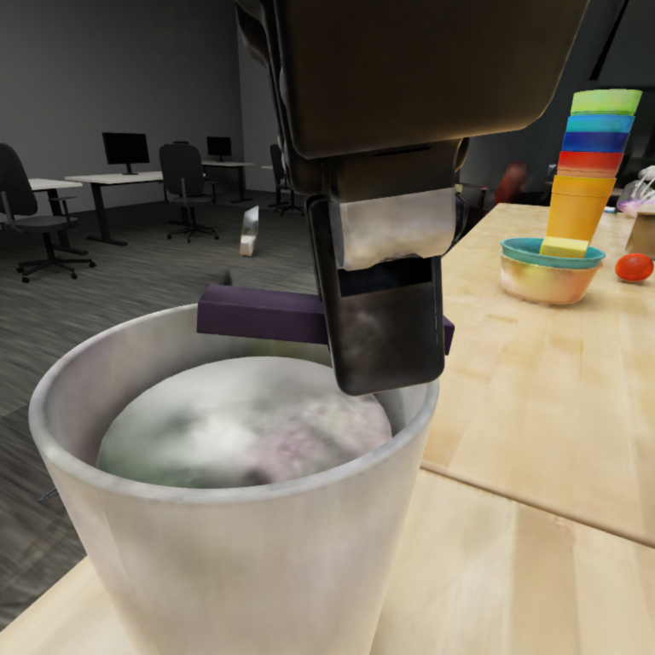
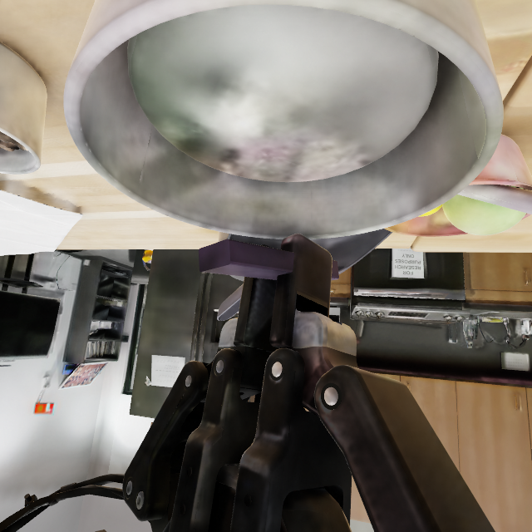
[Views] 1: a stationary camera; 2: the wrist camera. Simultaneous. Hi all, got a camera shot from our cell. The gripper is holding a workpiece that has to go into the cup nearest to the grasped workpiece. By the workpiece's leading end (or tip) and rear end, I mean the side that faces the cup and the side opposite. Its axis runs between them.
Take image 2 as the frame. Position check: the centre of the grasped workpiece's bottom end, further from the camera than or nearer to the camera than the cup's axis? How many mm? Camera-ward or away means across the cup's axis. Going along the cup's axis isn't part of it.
25 mm further
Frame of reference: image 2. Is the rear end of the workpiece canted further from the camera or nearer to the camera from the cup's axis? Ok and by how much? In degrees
1° further
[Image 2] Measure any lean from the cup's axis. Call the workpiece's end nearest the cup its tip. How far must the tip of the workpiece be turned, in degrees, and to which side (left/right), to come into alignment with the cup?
7 degrees, right
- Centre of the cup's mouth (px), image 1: (250, 359)
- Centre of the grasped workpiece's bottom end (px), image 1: (323, 333)
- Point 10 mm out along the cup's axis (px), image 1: (248, 325)
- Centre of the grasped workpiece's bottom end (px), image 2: (276, 255)
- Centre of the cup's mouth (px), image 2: (277, 179)
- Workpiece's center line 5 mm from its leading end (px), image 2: (277, 270)
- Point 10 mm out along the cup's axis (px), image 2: (275, 213)
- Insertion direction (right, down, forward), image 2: [0.07, -0.98, 0.21]
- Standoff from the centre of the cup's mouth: 15 mm
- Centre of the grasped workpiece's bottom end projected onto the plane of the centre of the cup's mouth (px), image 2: (279, 213)
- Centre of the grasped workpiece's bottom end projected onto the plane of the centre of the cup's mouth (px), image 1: (322, 390)
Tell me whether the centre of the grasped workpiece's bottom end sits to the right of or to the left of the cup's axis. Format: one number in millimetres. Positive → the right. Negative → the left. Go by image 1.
18
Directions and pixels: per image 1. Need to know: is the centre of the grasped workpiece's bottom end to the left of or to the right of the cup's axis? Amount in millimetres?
18 mm right
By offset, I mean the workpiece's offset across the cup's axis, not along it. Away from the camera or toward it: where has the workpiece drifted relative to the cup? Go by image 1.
Toward it
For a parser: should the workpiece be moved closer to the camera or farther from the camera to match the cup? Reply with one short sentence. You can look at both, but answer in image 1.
It should be moved farther from the camera.
